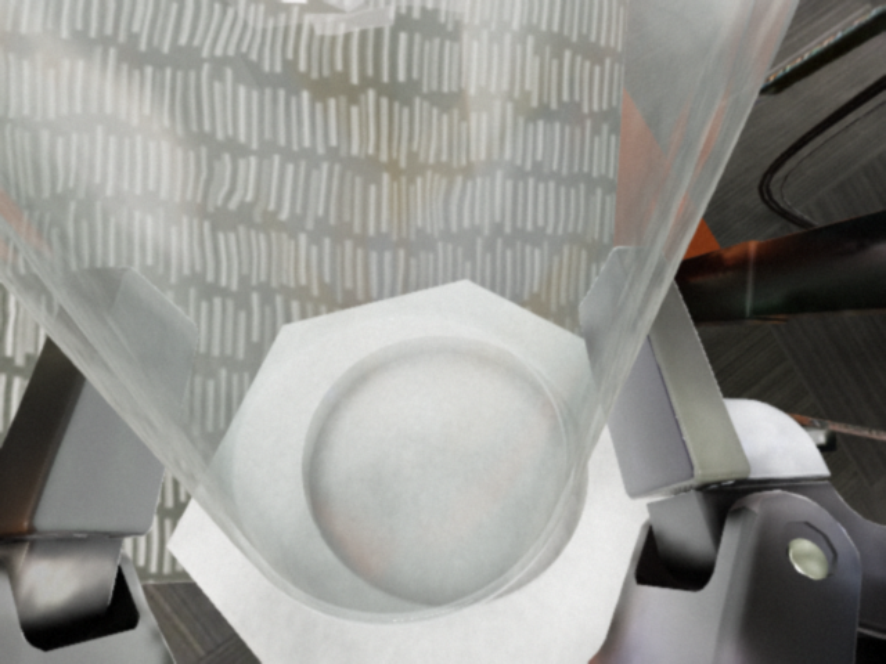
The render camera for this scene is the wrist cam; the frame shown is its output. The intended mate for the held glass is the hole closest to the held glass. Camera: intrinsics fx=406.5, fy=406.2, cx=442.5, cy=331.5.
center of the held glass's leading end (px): (403, 428)
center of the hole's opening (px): (446, 440)
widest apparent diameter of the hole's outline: 287 px
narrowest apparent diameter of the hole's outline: 269 px
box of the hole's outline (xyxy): [302, 336, 587, 606]
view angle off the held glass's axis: 32°
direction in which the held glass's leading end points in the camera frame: [-0.01, 0.71, 0.70]
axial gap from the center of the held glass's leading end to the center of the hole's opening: 22.8 mm
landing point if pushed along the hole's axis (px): (406, 467)
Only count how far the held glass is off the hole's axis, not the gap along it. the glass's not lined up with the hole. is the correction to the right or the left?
to the right
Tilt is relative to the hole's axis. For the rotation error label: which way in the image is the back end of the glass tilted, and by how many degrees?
Left, 2°
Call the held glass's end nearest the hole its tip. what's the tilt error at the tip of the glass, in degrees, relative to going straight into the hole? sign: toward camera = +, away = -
+3°
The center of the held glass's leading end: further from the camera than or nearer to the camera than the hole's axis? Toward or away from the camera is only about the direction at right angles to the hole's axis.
nearer
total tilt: 4°
